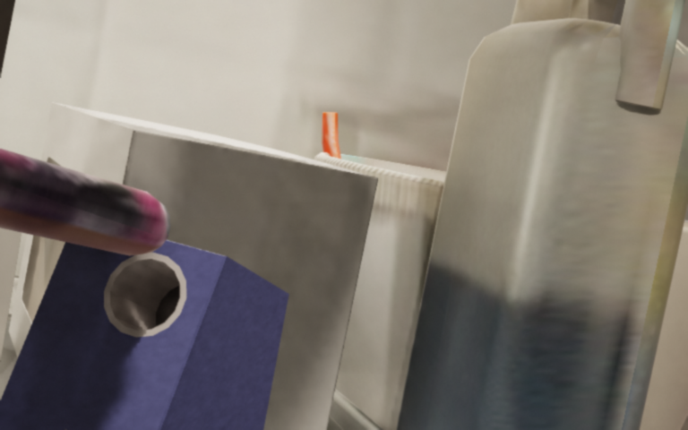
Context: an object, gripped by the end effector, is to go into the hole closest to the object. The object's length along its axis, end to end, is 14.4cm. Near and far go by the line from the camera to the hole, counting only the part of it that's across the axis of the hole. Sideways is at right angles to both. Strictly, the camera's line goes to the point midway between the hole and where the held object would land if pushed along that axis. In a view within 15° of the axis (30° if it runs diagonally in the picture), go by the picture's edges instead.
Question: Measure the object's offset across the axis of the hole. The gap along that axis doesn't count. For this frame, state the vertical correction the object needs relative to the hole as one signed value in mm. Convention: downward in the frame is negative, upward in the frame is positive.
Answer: -13.0 mm
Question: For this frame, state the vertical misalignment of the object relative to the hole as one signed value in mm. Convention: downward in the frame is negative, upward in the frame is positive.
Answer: +13.0 mm
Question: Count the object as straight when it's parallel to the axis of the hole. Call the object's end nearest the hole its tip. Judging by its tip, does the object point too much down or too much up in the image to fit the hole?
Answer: up
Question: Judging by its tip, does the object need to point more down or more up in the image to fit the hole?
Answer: down
